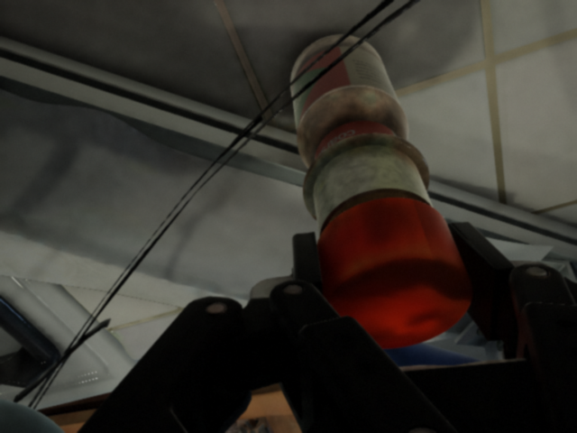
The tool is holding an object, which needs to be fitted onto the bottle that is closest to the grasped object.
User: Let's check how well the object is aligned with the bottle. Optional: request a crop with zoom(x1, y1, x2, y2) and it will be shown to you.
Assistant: zoom(310, 140, 540, 370)
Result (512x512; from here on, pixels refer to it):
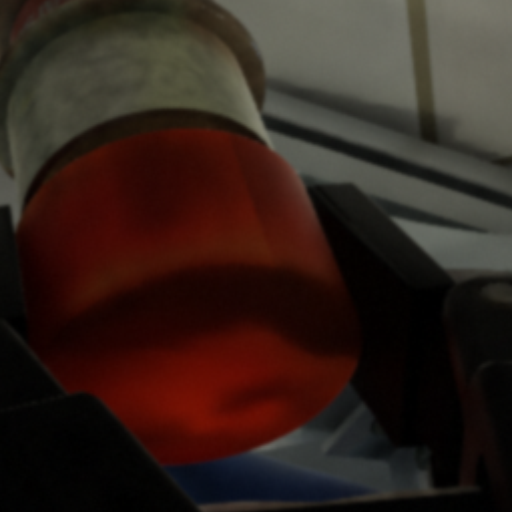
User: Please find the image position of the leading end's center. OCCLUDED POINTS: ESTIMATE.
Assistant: (159, 238)
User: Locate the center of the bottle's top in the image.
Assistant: (152, 211)
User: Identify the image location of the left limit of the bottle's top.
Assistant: (24, 244)
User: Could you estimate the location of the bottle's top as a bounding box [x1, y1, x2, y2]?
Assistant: [19, 107, 283, 300]
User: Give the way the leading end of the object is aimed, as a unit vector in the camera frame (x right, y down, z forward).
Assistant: [-0.06, -0.68, 0.73]
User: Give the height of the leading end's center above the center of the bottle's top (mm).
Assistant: 2 mm
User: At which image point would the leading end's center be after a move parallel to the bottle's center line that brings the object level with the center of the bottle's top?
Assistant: (156, 227)
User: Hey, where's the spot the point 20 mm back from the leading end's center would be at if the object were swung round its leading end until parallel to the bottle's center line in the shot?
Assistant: (188, 345)
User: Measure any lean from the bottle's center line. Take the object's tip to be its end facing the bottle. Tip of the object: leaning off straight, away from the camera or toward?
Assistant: Toward
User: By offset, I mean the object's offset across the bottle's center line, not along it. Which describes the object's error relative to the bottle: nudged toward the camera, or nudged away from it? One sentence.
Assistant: It's nudged away from the camera.
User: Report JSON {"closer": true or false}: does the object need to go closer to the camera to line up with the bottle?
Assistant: {"closer": true}
